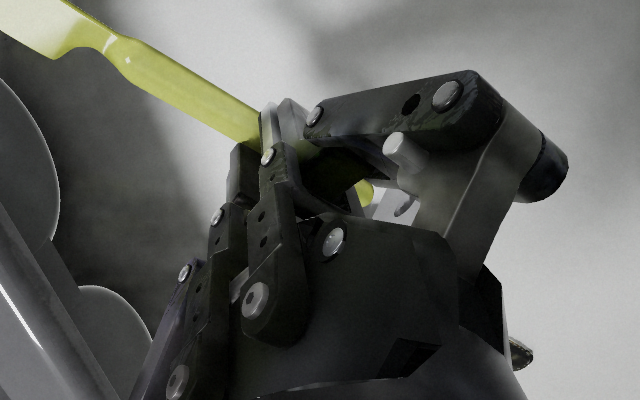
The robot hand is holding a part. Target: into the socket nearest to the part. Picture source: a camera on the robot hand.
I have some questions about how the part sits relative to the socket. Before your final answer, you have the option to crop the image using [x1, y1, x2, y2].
[350, 170, 450, 270]
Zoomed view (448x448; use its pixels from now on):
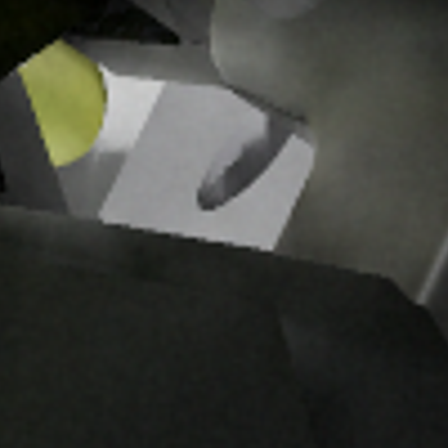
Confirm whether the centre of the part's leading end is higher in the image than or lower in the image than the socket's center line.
Lower
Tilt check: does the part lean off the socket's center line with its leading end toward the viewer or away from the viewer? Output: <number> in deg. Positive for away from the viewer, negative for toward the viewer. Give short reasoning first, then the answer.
If it were straight, the part would be seen about 61° from end-on
It's seen about 56° from end-on
Its back end leans 61 - 56 = 5° toward the viewer, so its leading end points away from the viewer
Final answer: 5
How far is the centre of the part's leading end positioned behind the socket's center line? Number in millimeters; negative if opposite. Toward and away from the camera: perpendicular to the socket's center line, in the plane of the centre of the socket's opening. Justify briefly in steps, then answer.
Leading end at [79, 128], socket at [252, 145]
Gap along the axis ≈ 14.4 mm
Pushed straight in, it lands at [198, 194]
Its miss has a component of 22.1 px away from the viewer
Scale that way ≈ 5.92 px/mm
Offset = 22.1 / 5.92 = 3.7 mm
Final answer: 3.7
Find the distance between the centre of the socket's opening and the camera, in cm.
20.7 cm
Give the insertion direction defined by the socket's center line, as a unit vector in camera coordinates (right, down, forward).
[0.81, 0.43, 0.41]
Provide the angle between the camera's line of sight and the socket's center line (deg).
57 degrees
